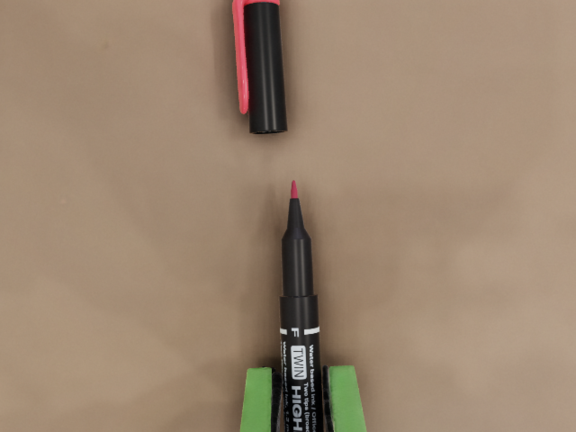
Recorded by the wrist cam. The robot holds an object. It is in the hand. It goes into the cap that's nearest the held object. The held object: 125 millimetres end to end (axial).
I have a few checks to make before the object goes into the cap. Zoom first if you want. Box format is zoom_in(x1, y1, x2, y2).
zoom_in(210, 80, 400, 270)
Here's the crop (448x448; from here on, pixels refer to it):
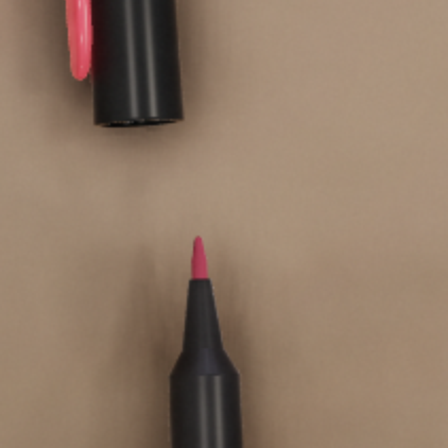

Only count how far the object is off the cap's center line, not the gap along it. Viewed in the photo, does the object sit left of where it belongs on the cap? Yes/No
No

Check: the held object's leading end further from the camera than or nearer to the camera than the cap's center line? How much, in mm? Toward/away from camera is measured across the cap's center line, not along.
Hard to tell from this view: somewhere between 9 mm nearer and 6 mm further. I'd look again from closer, or from another side.

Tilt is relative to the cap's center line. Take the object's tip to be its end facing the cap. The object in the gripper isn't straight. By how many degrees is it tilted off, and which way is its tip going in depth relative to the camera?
6°, tip away from the camera

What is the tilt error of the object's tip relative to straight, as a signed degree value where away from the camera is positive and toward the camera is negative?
+6°
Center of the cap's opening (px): (139, 123)
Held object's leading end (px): (198, 235)
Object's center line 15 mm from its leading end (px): (203, 364)
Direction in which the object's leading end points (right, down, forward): [-0.04, -1.00, 0.03]
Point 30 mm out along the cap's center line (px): (155, 375)

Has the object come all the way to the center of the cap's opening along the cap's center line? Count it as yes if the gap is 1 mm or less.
No
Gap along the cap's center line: 14 mm
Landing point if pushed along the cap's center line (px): (191, 118)
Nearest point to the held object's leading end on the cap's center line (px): (146, 238)
